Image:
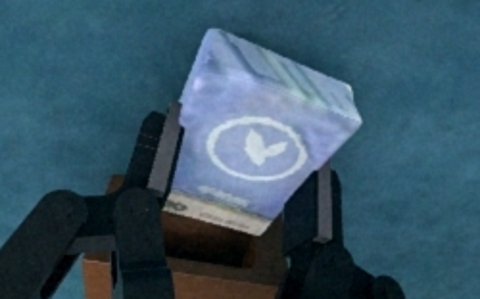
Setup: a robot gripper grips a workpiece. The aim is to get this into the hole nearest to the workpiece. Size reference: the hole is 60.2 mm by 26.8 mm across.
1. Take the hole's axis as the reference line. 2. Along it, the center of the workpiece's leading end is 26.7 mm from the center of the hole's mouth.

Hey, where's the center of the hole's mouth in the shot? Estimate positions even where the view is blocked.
(198, 240)

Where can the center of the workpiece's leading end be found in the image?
(206, 204)

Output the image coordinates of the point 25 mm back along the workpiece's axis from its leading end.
(226, 171)

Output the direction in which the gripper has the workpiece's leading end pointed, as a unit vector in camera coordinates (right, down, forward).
[-0.34, 0.54, 0.77]

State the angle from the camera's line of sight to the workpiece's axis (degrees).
38.4 deg

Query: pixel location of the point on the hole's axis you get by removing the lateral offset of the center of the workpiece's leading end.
(206, 204)

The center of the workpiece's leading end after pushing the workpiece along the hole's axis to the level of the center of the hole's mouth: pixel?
(197, 239)

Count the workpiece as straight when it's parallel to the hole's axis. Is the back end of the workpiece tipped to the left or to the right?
right

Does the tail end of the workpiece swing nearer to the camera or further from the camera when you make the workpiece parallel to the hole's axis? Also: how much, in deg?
further, 7.1 deg

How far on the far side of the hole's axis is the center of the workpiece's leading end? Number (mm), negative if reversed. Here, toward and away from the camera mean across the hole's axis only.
+0.2

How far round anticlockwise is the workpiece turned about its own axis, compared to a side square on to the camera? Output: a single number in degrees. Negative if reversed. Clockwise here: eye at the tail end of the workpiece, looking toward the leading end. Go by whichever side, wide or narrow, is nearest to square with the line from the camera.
+18.8

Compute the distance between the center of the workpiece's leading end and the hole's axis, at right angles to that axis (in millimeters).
0.2 mm
